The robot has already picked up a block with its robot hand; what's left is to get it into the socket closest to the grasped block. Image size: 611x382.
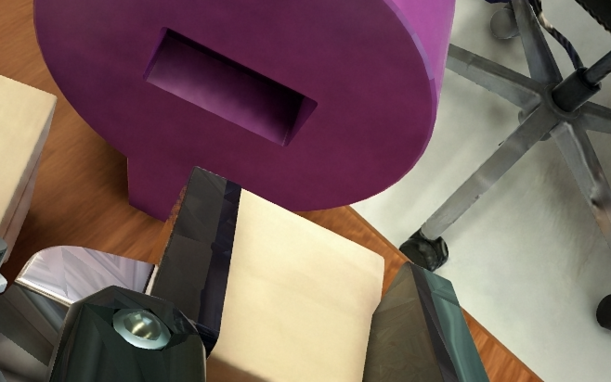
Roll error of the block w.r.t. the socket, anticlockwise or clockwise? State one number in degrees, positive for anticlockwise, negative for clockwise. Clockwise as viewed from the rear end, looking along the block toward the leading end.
-0.9
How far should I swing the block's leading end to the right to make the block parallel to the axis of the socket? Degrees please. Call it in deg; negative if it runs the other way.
1.0
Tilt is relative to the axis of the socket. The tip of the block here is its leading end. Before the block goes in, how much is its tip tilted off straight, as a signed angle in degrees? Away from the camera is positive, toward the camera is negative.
+8.3°
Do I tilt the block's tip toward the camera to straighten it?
Yes.
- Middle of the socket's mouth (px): (228, 90)
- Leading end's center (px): (287, 240)
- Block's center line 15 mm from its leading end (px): (267, 315)
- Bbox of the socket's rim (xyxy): [141, 25, 319, 147]
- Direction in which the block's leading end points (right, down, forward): [0.19, -0.68, 0.71]
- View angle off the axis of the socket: 49.6°
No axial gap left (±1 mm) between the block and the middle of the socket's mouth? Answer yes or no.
No
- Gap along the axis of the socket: 28 mm
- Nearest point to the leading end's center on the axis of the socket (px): (178, 207)
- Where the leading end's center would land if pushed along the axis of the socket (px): (324, 119)
